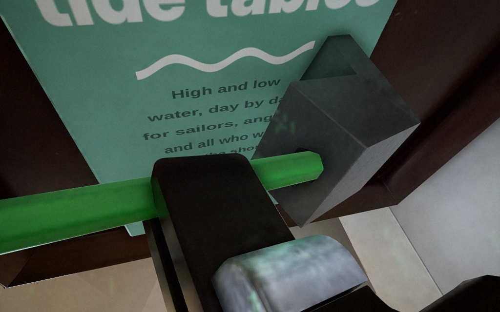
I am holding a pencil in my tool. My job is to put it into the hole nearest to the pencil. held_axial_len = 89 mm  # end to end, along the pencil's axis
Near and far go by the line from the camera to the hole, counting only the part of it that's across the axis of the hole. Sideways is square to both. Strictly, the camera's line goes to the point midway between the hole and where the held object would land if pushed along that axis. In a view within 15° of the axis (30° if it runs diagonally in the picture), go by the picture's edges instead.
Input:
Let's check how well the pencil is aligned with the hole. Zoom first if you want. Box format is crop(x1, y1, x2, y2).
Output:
crop(260, 110, 400, 250)
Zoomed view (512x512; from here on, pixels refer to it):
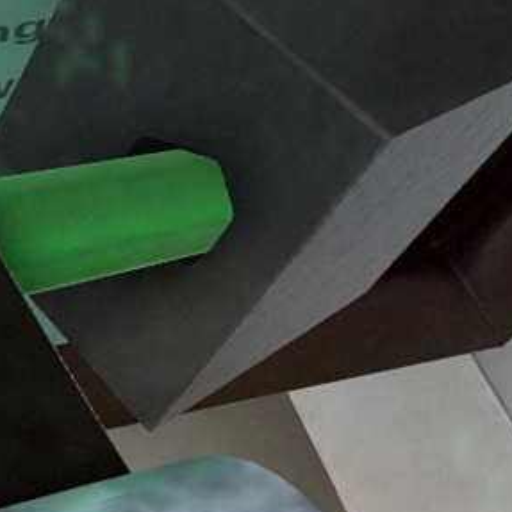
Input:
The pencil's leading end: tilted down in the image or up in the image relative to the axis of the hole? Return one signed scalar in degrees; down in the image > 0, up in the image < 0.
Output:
9
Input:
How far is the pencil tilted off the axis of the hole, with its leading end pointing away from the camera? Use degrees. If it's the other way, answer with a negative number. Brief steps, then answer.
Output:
Leading end at (194,200)
10 mm back along its center line: (107,217)
If it were straight, that would be at (120,232)
The difference has a component of 7.6 px farther from the camera
At about 9.55 px/mm, that's 7.6 / 9.55 = 0.8 mm
Its back end leans asin(0.8 / 10) = 5° that way, so its leading end points closer to the camera
Answer: -5
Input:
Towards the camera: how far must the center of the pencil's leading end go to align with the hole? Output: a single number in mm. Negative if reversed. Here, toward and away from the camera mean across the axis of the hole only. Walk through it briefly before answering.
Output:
Leading end at (194,200), hole at (166,200)
Gap along the axis ≈ 5.5 mm
Pushed straight in, it lands at (230,184)
Its miss has a component of 64.8 px closer to the camera
Scale that way ≈ 9.0 px/mm
Offset = 64.8 / 9.0 = 7.2 mm
Answer: -7.2
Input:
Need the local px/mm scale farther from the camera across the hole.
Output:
8.5
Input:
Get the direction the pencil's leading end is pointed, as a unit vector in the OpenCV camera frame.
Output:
[0.80, -0.12, 0.59]
